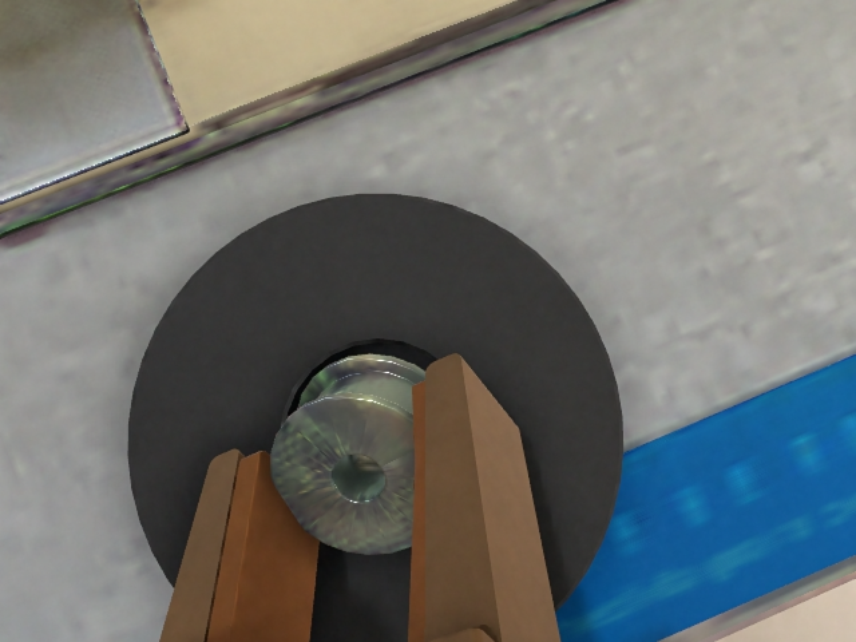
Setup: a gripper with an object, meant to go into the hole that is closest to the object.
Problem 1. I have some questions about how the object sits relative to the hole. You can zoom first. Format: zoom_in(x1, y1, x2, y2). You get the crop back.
zoom_in(190, 260, 550, 620)
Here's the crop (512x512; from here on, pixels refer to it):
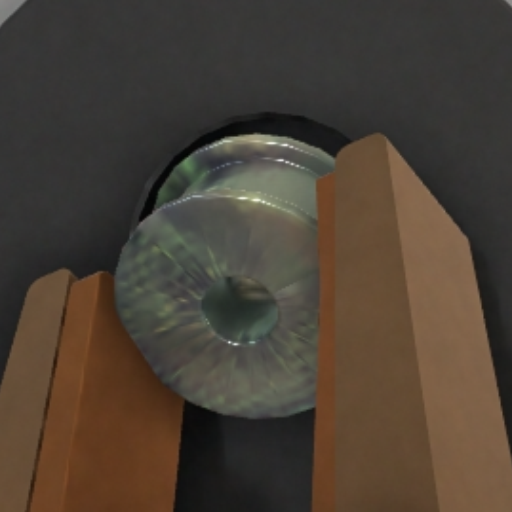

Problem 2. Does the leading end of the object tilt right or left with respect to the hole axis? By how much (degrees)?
right, 13°

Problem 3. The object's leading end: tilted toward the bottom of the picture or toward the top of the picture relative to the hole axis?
up

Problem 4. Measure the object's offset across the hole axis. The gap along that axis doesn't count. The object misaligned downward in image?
No

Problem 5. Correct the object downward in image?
Yes
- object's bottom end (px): (270, 242)
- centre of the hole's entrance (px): (268, 250)
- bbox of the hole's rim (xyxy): [127, 111, 407, 392]
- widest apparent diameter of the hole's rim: 281 px
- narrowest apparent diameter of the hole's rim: 277 px
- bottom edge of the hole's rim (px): (267, 392)
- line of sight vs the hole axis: 0°
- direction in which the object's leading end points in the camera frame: [0.18, -0.40, 0.90]

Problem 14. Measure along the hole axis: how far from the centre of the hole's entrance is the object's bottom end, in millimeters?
Unclear from nearly end-on: about 1 to 15 mm. A side view would help.
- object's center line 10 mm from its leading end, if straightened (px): (270, 243)
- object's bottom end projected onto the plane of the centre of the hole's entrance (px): (270, 242)
